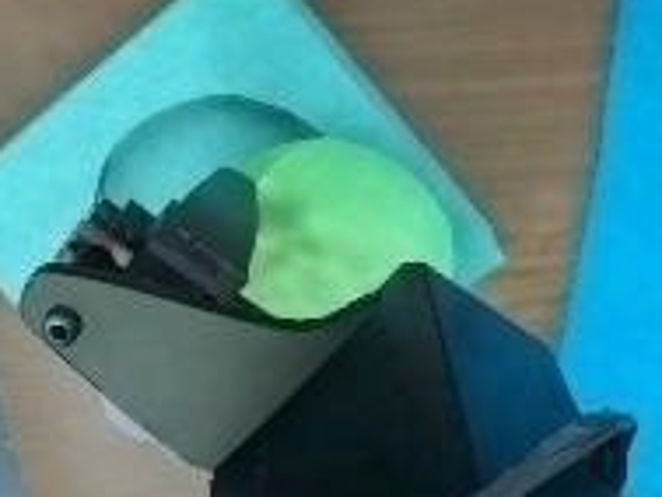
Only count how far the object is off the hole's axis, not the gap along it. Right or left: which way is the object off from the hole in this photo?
It's off to the right.

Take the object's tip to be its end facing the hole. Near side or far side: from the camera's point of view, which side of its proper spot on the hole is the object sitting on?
Far side

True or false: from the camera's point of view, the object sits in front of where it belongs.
False
